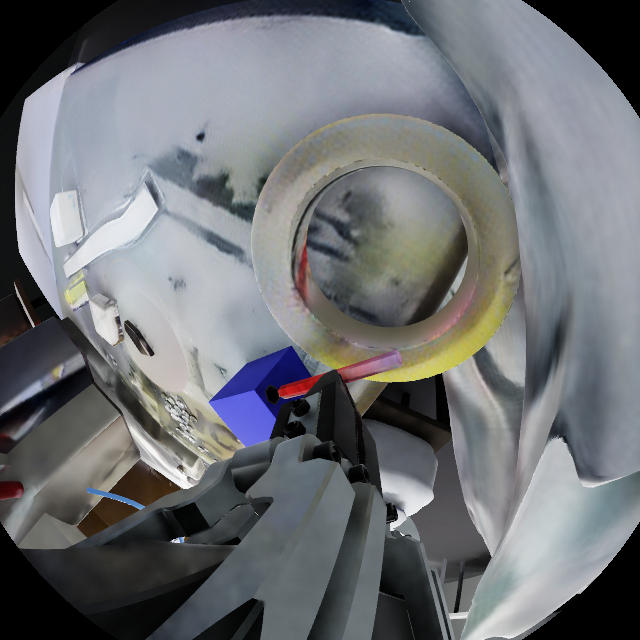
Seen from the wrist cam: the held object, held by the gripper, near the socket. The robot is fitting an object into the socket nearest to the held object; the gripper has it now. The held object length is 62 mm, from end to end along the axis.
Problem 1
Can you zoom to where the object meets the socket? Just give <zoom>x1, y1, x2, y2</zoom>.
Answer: <zoom>240, 330, 340, 430</zoom>
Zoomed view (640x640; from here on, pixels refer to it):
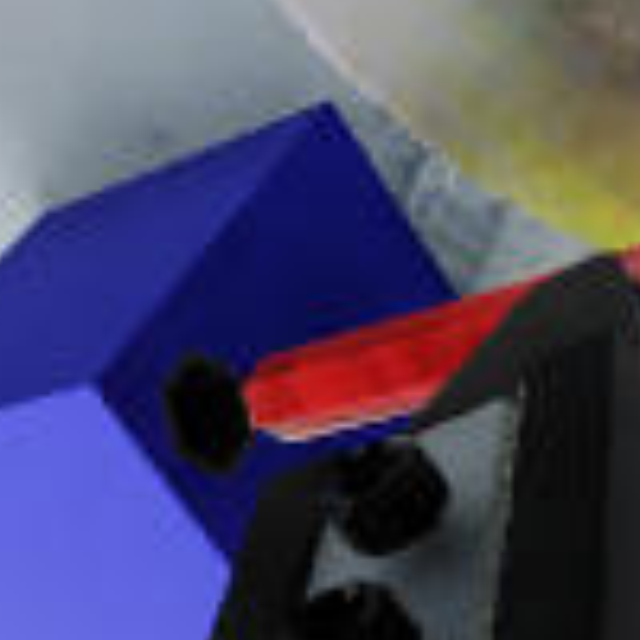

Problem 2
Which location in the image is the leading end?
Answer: (269, 401)

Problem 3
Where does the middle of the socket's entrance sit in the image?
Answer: (208, 414)

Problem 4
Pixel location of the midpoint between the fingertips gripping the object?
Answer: (597, 289)

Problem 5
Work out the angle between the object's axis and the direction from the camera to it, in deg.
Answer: 48

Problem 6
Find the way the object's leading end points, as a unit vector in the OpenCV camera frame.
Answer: [-0.80, 0.35, 0.48]

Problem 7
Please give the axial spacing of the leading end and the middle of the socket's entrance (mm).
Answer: 4.5

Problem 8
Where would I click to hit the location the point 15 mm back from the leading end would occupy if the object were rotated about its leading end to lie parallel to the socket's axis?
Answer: (415, 362)

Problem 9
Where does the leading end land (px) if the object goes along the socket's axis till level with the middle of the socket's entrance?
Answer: (229, 411)

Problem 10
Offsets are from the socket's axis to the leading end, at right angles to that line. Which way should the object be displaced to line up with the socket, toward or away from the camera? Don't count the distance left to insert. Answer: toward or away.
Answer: toward

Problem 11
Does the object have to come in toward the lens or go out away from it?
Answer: in
